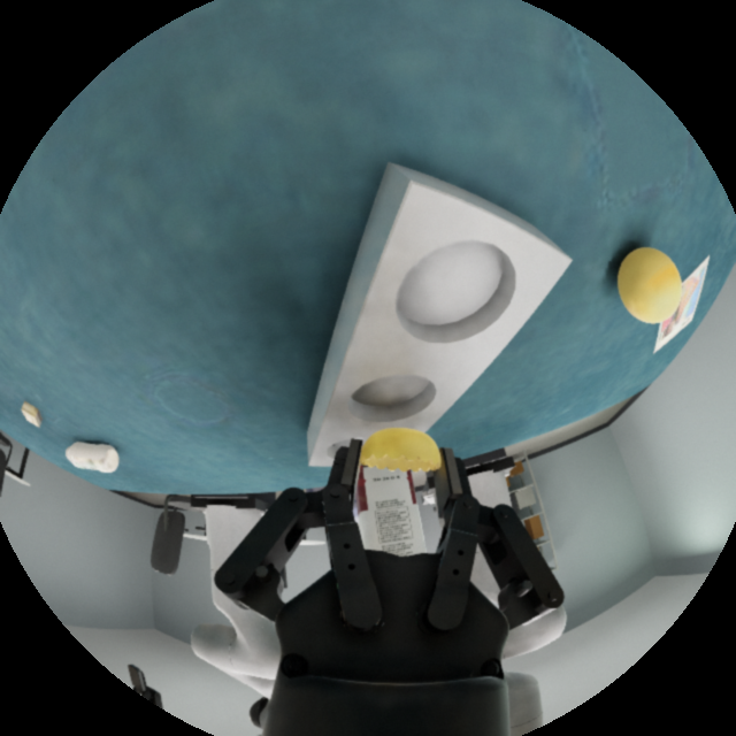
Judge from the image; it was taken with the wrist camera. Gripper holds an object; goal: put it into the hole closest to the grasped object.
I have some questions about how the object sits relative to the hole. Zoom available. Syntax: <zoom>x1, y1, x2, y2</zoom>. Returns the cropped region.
<zoom>310, 320, 490, 500</zoom>
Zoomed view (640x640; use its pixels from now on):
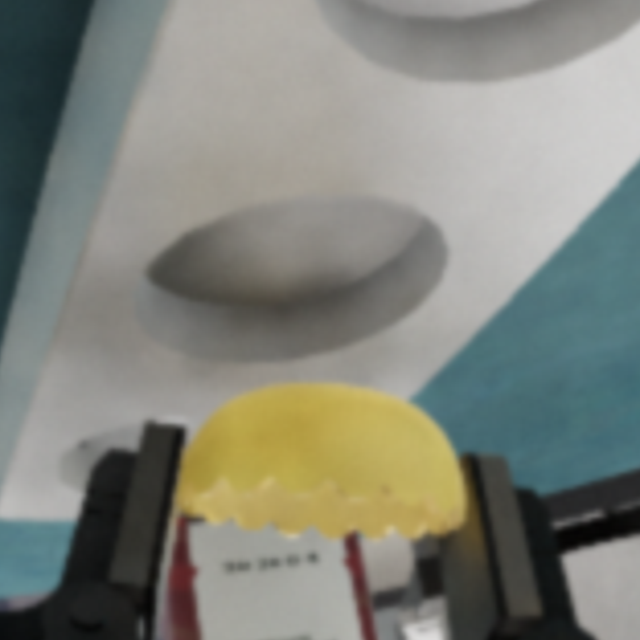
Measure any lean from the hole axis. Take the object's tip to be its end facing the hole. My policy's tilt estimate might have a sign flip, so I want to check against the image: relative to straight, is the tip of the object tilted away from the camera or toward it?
The tip is tilted toward the camera.
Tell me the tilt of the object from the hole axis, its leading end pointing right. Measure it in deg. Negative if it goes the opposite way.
+15
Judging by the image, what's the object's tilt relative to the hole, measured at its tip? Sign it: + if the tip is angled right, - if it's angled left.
15°
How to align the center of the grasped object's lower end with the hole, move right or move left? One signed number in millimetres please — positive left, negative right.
+1.8
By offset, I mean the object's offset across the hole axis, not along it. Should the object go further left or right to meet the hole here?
left
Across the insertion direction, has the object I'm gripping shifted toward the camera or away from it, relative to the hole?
It has shifted away from the camera.
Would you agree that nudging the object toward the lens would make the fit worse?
No
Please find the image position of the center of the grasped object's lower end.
(327, 403)
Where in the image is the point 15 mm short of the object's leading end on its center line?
(320, 490)
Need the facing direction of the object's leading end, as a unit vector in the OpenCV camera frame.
[0.11, -0.87, 0.47]
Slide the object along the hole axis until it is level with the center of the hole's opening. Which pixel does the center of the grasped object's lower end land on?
(314, 338)
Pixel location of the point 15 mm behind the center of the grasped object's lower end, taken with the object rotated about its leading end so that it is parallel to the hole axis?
(344, 486)
